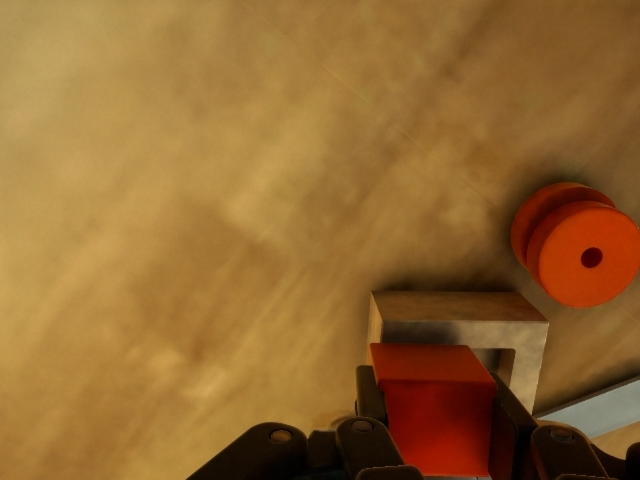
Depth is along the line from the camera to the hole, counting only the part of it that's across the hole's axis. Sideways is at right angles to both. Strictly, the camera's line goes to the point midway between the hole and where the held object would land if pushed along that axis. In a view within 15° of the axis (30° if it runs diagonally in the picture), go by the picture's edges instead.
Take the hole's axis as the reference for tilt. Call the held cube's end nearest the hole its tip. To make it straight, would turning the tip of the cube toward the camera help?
Yes
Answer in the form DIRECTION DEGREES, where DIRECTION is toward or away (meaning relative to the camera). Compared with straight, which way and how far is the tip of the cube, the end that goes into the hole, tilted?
away 12
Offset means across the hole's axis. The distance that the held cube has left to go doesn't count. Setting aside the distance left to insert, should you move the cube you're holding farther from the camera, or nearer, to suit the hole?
Farther
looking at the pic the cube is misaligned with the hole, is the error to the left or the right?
to the left
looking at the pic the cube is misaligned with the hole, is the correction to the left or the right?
to the right
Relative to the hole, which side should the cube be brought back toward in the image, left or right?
Right
